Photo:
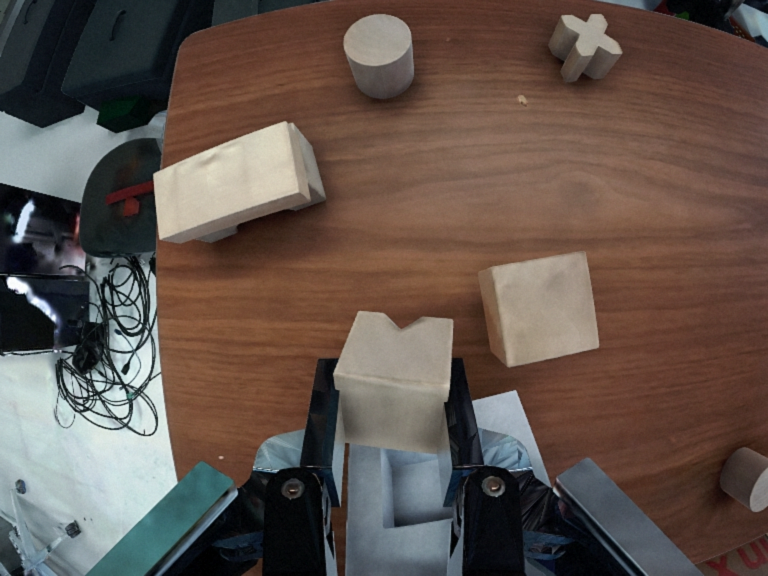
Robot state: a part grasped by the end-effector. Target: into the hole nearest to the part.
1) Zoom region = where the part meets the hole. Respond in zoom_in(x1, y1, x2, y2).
zoom_in(280, 246, 610, 576)
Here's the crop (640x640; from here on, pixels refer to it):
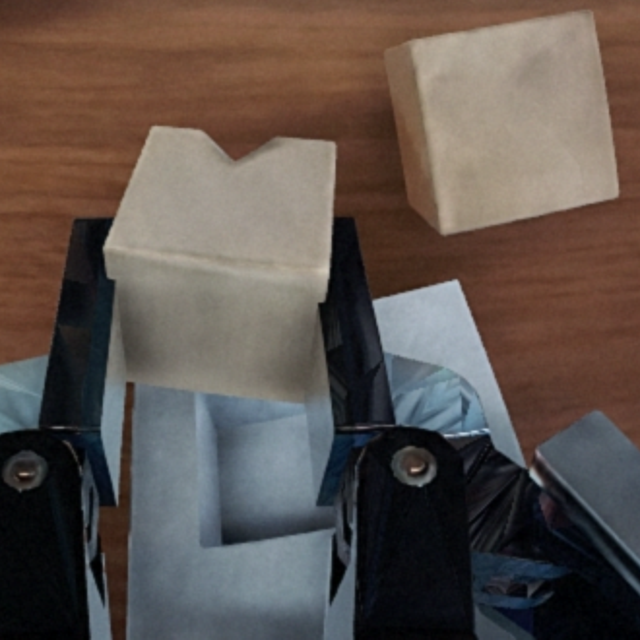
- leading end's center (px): x=227, y=326
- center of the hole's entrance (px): x=295, y=444
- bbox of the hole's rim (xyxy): [194, 346, 416, 549]
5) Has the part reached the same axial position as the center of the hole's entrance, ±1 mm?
no
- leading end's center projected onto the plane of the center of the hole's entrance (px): x=252, y=395
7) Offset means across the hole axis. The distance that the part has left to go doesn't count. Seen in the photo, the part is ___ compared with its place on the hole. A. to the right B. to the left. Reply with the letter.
B
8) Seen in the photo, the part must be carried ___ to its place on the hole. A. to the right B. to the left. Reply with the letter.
A
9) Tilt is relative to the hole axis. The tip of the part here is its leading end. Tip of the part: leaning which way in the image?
Left
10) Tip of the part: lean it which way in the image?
Right
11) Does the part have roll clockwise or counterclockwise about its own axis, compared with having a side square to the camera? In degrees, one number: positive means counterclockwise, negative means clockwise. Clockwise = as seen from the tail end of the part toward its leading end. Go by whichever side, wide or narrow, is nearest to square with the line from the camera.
-7
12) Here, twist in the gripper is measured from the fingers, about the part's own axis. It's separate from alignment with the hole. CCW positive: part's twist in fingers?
-10°
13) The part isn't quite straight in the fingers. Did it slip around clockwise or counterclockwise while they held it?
It slipped around clockwise, 10 degrees.
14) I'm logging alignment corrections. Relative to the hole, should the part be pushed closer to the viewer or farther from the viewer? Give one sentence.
It should be pushed closer to the viewer.
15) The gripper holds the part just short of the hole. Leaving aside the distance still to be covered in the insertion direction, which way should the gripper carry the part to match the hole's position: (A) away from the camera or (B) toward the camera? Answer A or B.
B
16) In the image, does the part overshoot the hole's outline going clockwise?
Yes.
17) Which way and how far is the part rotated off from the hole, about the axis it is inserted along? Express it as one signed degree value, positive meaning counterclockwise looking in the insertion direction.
-12°
